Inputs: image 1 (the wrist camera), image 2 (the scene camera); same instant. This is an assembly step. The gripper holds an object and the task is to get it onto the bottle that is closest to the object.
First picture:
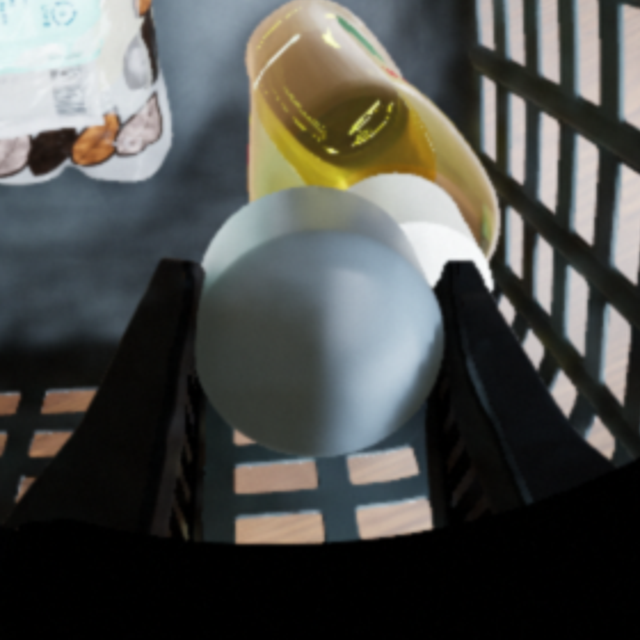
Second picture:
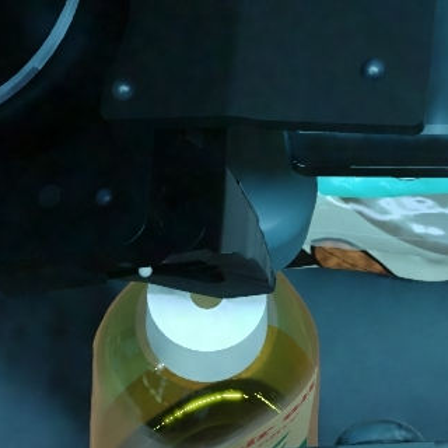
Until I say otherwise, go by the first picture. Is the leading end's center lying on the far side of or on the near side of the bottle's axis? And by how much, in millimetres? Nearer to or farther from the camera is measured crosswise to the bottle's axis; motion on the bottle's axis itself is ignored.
10 mm to the near side

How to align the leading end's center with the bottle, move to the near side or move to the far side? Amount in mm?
10 mm to the far side

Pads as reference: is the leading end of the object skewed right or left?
left

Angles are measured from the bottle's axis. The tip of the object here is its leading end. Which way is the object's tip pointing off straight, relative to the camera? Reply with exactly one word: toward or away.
away

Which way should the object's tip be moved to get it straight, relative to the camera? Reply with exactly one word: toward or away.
toward

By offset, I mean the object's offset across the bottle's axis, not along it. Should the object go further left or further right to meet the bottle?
right

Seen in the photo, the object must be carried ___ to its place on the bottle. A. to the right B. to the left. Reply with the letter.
A

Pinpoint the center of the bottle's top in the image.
(412, 301)

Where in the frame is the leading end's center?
(310, 292)

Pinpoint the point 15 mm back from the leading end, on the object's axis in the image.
(317, 334)

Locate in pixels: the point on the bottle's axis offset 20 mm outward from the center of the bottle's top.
(436, 365)

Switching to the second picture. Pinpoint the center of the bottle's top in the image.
(207, 292)

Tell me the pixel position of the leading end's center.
(237, 213)

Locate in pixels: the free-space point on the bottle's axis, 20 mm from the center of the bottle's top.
(207, 264)

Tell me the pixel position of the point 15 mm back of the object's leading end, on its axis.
(243, 191)

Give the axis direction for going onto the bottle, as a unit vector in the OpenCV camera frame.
[-0.02, 0.37, 0.93]

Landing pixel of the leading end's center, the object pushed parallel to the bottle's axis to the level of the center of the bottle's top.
(236, 223)

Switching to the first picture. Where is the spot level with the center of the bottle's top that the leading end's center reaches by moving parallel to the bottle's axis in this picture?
(307, 271)
